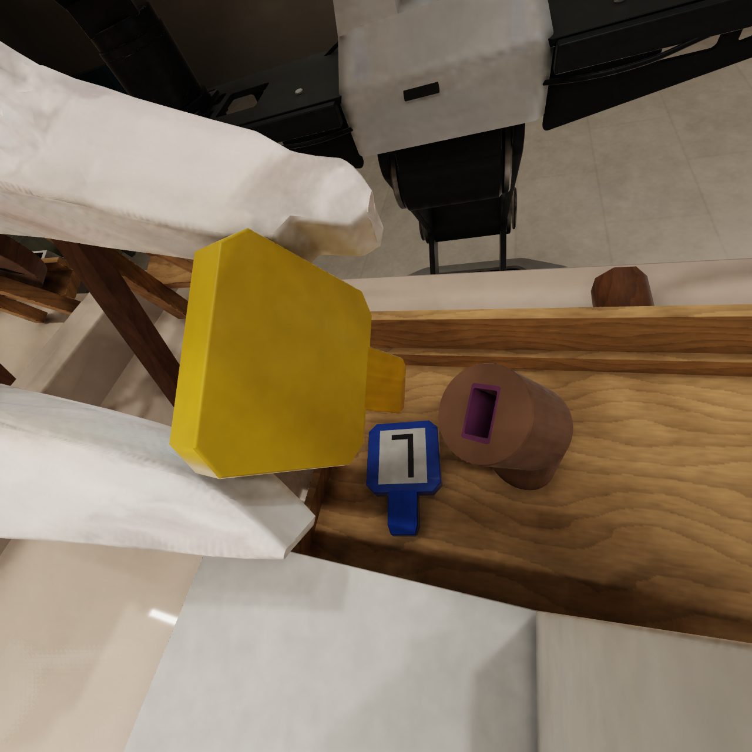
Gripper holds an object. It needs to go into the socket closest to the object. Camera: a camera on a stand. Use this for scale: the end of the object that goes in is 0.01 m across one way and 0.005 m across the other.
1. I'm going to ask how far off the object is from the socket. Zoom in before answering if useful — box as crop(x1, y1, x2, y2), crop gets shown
crop(170, 240, 520, 590)
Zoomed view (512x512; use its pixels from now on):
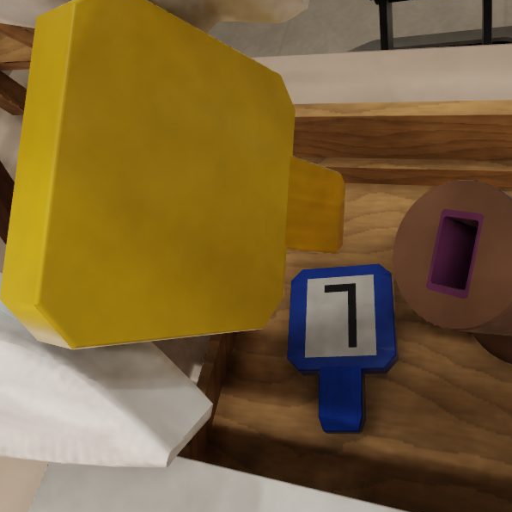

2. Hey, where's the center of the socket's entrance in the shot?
(454, 252)

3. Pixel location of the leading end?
(334, 215)

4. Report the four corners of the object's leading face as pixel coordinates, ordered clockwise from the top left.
(323, 181), (349, 180), (346, 250), (319, 249)

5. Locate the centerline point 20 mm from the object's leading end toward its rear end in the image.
(228, 192)

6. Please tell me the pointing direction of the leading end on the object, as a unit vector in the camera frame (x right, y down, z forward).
[0.57, 0.14, 0.81]

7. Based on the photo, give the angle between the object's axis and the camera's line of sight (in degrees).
32

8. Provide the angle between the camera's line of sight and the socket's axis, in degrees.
30

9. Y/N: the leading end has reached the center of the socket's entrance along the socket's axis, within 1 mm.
No

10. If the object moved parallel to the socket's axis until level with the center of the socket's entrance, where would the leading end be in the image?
(443, 248)

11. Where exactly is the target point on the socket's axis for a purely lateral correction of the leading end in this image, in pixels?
(345, 219)

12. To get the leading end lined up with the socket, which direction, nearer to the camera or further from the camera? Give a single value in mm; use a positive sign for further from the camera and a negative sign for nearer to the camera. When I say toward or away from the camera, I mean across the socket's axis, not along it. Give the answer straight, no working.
-2

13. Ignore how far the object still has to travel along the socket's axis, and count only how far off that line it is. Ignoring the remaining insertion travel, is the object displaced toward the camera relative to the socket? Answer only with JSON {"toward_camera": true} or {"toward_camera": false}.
{"toward_camera": false}

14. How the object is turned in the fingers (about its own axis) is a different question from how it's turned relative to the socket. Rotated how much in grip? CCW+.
+10°

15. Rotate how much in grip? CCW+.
-10°

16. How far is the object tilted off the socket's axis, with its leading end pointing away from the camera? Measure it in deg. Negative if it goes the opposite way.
12

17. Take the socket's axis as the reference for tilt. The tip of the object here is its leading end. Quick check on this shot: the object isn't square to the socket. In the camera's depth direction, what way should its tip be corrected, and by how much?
Toward the camera, 12°

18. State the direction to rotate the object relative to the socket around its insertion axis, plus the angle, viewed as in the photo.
clockwise, 9°

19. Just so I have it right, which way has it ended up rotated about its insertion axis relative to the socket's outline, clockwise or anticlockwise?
Anticlockwise
